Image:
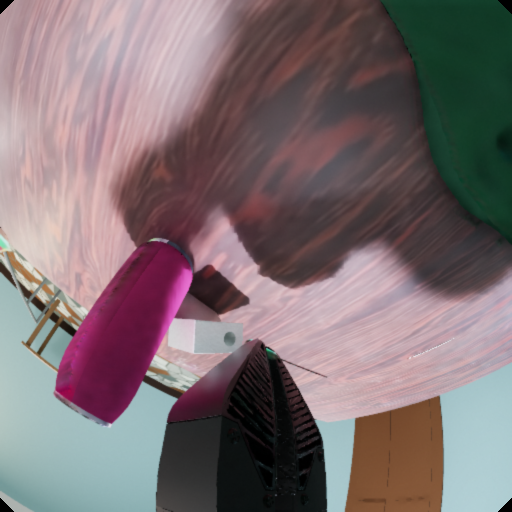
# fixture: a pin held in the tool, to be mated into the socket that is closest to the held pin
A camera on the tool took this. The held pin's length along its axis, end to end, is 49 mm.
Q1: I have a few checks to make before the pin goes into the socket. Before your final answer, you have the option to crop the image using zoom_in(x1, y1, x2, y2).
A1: zoom_in(200, 280, 330, 410)
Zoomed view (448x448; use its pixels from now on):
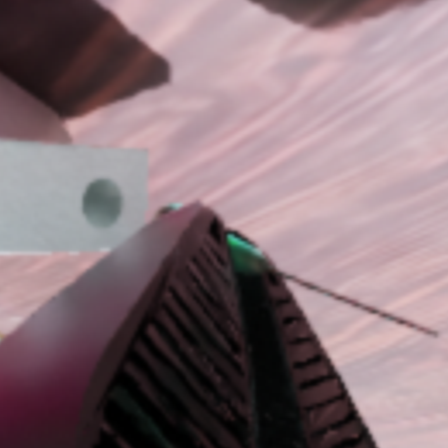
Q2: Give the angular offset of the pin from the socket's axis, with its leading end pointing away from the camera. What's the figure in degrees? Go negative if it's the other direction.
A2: 6
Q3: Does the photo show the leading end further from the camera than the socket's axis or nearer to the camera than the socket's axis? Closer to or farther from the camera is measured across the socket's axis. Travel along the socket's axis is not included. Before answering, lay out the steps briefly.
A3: Leading end at (169, 224), socket at (103, 203)
Gap along the axis ≈ 22.8 mm
Pushed straight in, it lands at (78, 212)
Its miss has a component of 23.7 px nearer to the camera
Scale that way ≈ 4.73 px/mm
Offset = 23.7 / 4.73 = 5.0 mm
Answer: Nearer
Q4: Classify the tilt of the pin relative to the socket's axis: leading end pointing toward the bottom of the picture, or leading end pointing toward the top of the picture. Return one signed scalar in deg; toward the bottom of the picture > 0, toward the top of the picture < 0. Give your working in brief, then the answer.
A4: Leading end at (169, 224)
30 mm back along its center line: (310, 286)
If it were straight, that would be at (334, 240)
The difference has a component of 47.3 px toward the bottom of the picture
At about 8.07 px/mm, that's 47.3 / 8.07 = 5.9 mm
Its rear end leans asin(5.9 / 30) = 11° that way, so its leading end points toward the top of the picture
Answer: -11
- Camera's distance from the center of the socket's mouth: 14.6 cm
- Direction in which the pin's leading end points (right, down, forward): [-0.58, 0.03, 0.81]
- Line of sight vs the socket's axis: 38°
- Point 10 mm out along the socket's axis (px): (140, 207)
